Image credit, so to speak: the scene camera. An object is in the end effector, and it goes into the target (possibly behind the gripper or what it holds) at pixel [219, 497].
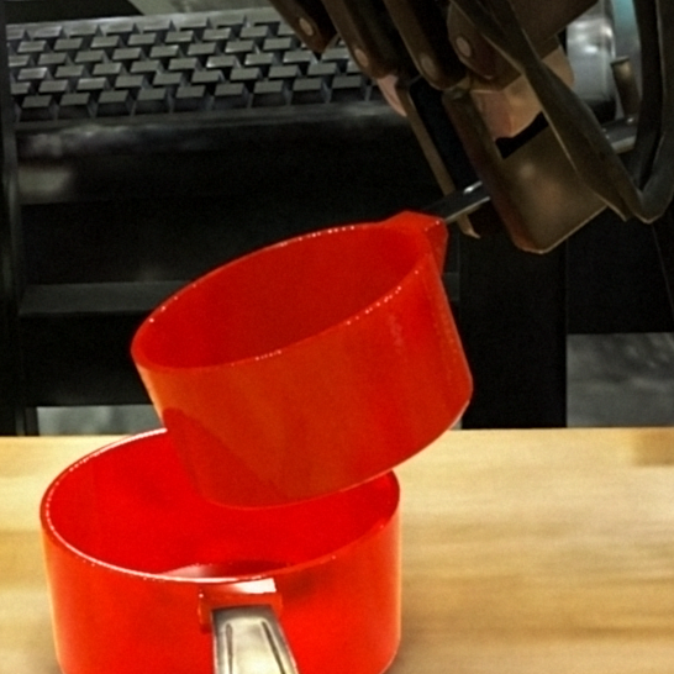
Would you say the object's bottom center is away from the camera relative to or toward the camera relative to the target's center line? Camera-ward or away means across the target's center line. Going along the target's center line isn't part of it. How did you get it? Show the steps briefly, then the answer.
Bottom at (333, 437), target at (219, 497)
Gap along the axis ≈ 10.4 mm
Pushed straight in, it lands at (335, 483)
Its miss has a component of 7.1 px away from the camera
Scale that way ≈ 2.2 px/mm
Offset = 7.1 / 2.2 = 3.2 mm
=> Away
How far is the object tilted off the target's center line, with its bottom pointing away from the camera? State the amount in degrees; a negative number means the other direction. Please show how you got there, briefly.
If it were straight, the object would be seen about 65° from end-on
It's seen about 68° from end-on
Its top leans 68 - 65 = 3° away from the camera, so its bottom points toward the camera
=> -3
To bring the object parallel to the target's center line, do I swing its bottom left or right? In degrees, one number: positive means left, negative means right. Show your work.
Bottom at (333, 437)
30 mm back along its center line: (282, 305)
If it were straight, that would be at (327, 299)
The difference has a component of 45.3 px left
At about 5.11 px/mm, that's 45.3 / 5.11 = 8.9 mm
Its top leans asin(8.9 / 30) = 17° that way, so its bottom points right
=> 17
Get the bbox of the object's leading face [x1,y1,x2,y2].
[194, 365, 474, 513]
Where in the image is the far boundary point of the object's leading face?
(330, 382)
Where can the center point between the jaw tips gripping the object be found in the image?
(537, 214)
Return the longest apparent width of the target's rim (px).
340 px
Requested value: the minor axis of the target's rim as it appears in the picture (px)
151 px
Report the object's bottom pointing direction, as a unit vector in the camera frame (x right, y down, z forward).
[0.37, 0.84, 0.39]
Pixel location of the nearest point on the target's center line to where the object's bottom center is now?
(216, 451)
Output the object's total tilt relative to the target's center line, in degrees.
17°
